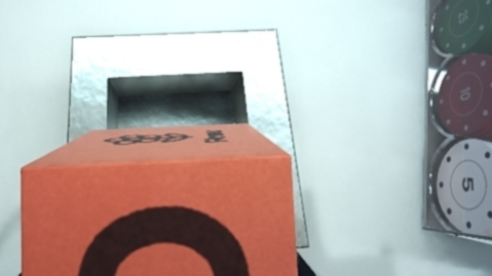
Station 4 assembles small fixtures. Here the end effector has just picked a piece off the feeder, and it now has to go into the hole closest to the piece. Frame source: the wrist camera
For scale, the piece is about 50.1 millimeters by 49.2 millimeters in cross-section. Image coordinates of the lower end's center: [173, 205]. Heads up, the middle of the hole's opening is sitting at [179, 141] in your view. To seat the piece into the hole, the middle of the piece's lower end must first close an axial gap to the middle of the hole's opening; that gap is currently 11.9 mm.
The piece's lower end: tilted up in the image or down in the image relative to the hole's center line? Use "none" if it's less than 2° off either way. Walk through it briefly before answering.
Lower end at [173, 205]
30 mm back along its center line: [168, 247]
If it were straight, that would be at [173, 210]
The difference has a component of 37.9 px down in the image
At about 4.61 px/mm, that's 37.9 / 4.61 = 8.2 mm
Its back end leans asin(8.2 / 30) = 16° that way, so its lower end points up in the image
So: up
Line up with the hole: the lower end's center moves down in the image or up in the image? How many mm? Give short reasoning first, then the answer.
Lower end at [173, 205], hole at [179, 141]
Gap along the axis ≈ 11.9 mm
Pushed straight in, it lands at [173, 203]
Its miss has a component of 62.0 px down in the image
Scale that way ≈ 2.95 px/mm
Offset = 62.0 / 2.95 = 21.0 mm
So: up, 21.0 mm
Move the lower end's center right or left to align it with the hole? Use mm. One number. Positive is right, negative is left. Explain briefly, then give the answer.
Lower end at [173, 205], hole at [179, 141]
Gap along the axis ≈ 11.9 mm
Pushed straight in, it lands at [173, 203]
Its miss has a component of 4.8 px left
Scale that way ≈ 2.83 px/mm
Offset = 4.8 / 2.83 = 1.7 mm
So: 1.7
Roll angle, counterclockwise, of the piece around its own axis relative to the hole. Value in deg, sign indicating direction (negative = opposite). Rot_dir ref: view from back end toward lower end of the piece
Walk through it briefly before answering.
Across its lower end, its midline runs from [93, 209] to [252, 201]
Matched to the hole, that would run from [93, 210] to [252, 199]
So it's rolled about 1° clockwise
So: -1
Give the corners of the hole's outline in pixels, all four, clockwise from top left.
[107, 77], [242, 71], [258, 212], [105, 224]
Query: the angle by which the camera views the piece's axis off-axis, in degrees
18°
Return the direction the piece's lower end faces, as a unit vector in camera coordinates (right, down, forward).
[-0.03, 0.07, 1.00]
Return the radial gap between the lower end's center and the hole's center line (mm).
21.1 mm
